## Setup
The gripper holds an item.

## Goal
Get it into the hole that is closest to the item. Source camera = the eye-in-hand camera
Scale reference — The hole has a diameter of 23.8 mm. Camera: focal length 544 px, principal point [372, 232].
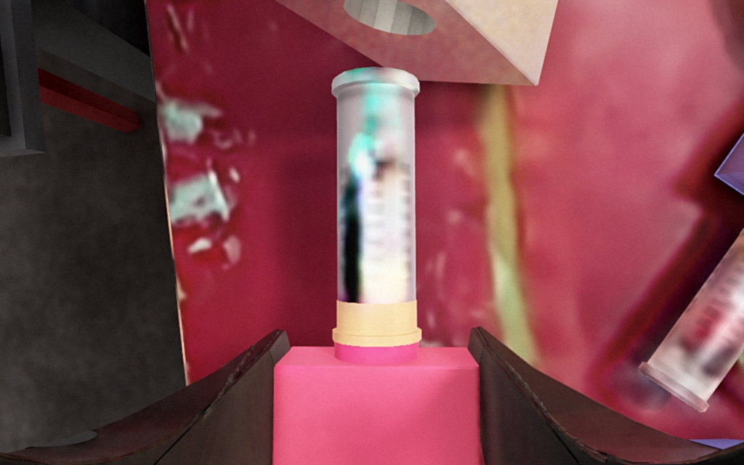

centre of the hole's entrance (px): [389, 16]
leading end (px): [375, 80]
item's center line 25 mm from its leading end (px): [375, 174]
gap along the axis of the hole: 15.1 mm

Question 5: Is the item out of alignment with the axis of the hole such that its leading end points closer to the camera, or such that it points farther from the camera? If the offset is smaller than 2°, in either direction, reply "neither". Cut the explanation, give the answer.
farther

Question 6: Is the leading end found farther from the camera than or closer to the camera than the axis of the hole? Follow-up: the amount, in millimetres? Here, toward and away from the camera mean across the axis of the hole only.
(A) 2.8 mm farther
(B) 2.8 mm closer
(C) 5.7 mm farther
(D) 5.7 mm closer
C
